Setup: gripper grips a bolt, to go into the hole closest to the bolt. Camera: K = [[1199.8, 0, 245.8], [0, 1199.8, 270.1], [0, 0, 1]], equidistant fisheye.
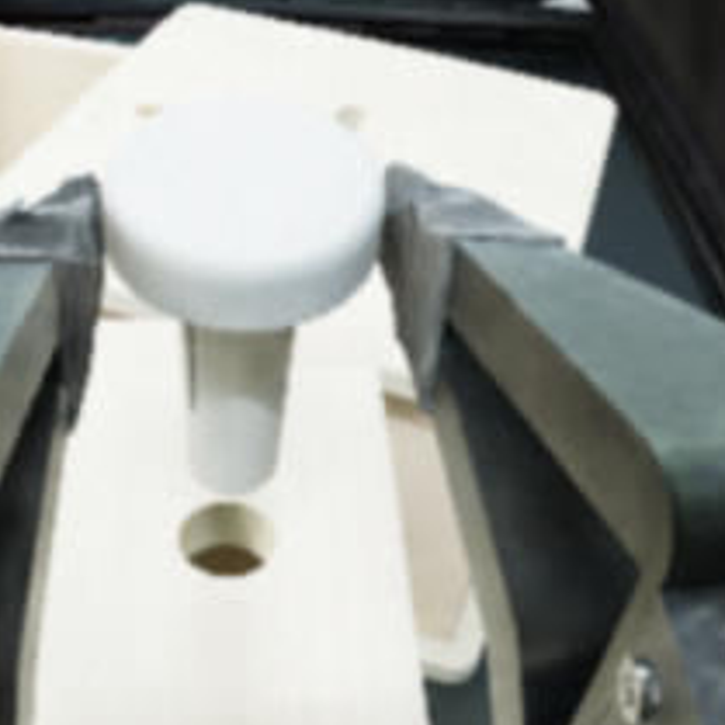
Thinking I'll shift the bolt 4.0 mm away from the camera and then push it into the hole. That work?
Not yet. Tilt the bolt's rear end 6 degrees away from the camera, pivoting on its bottom. Then make that move, and push it straight in.
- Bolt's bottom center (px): [232, 460]
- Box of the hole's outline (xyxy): [178, 502, 276, 577]
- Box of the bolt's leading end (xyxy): [186, 424, 277, 497]
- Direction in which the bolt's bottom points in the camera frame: [-0.04, 0.72, 0.69]
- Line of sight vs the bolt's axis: 37 degrees
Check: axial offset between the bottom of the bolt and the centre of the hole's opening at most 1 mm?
No
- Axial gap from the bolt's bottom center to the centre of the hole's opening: 23.5 mm
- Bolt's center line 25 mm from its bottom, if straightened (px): [237, 334]
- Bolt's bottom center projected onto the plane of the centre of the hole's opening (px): [227, 557]
